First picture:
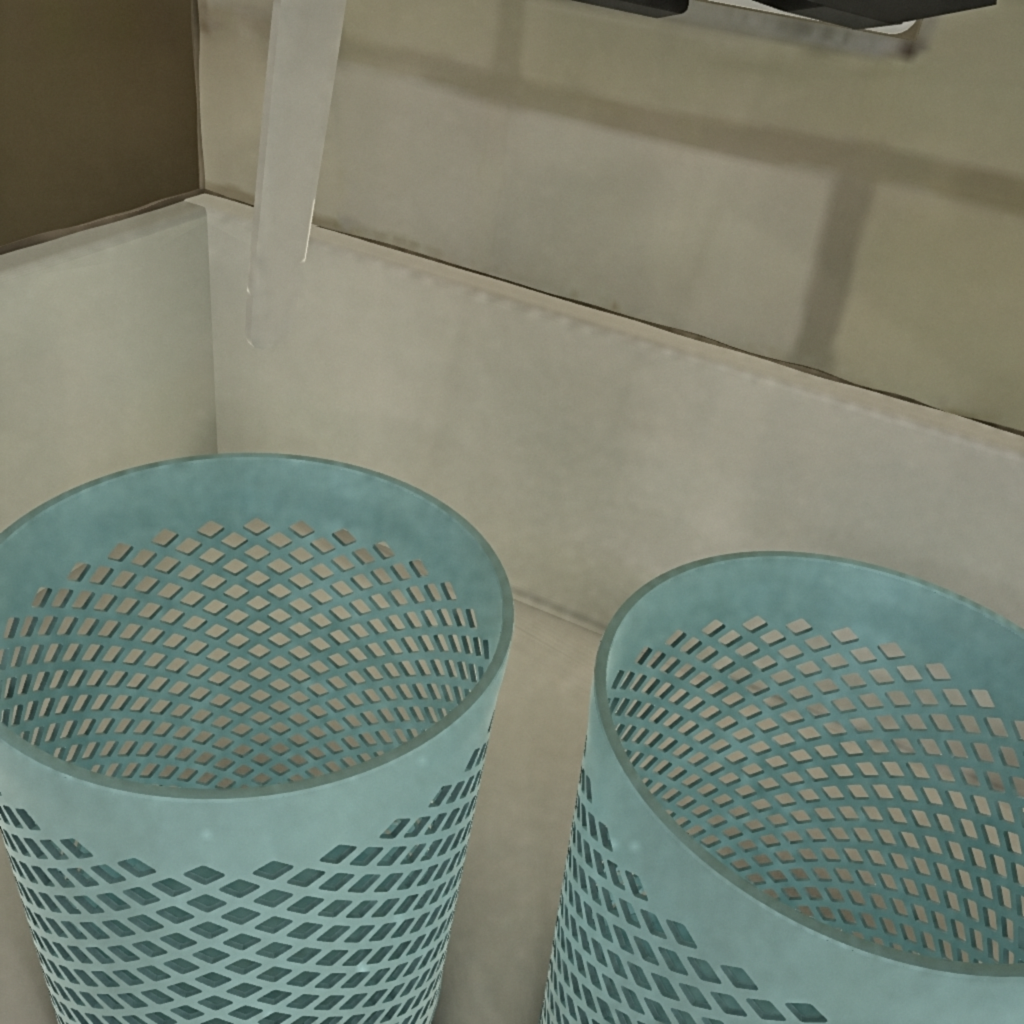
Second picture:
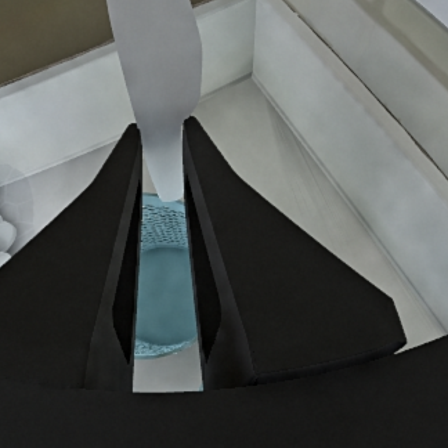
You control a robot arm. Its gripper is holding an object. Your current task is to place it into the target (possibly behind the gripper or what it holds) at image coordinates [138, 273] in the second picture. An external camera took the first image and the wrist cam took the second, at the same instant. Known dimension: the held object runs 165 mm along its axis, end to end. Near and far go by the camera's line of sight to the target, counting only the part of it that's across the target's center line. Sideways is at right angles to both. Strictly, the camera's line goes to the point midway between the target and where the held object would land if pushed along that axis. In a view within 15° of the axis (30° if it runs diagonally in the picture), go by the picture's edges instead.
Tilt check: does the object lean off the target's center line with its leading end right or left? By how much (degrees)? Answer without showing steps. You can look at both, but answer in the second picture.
1 degree left
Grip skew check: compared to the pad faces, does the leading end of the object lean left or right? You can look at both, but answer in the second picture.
right
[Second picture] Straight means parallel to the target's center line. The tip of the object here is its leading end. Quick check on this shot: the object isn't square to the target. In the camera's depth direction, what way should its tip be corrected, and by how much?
Toward the camera, 8°
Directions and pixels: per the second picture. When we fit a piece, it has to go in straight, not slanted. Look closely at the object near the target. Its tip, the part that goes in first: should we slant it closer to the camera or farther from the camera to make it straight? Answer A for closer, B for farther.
A
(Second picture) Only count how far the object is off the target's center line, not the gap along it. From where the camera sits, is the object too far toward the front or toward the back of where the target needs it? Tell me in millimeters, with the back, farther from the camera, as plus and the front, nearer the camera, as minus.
+16.3 mm
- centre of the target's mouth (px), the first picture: [247, 588]
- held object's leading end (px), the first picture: [266, 345]
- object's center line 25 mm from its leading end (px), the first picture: [284, 218]
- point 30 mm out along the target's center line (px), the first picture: [242, 434]
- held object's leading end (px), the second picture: [171, 199]
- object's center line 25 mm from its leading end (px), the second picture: [170, 186]
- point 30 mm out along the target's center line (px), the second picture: [125, 263]
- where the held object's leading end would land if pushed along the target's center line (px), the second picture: [177, 215]
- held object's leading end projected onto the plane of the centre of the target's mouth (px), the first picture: [268, 473]
